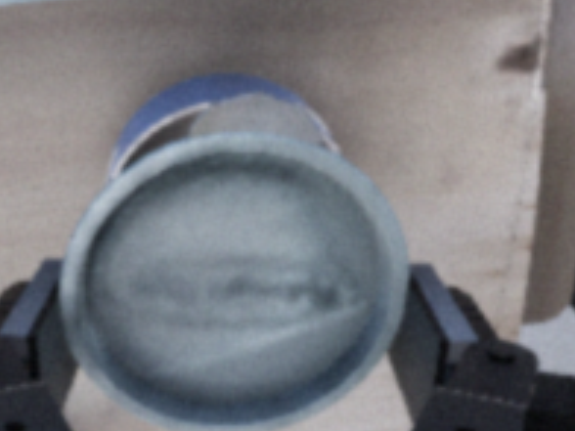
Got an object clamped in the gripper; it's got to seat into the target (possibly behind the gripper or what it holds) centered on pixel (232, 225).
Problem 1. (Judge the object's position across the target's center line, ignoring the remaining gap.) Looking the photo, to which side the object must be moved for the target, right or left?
Right
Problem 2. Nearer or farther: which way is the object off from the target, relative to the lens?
Nearer
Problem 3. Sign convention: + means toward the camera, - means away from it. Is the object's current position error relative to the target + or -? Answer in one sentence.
The error is +.
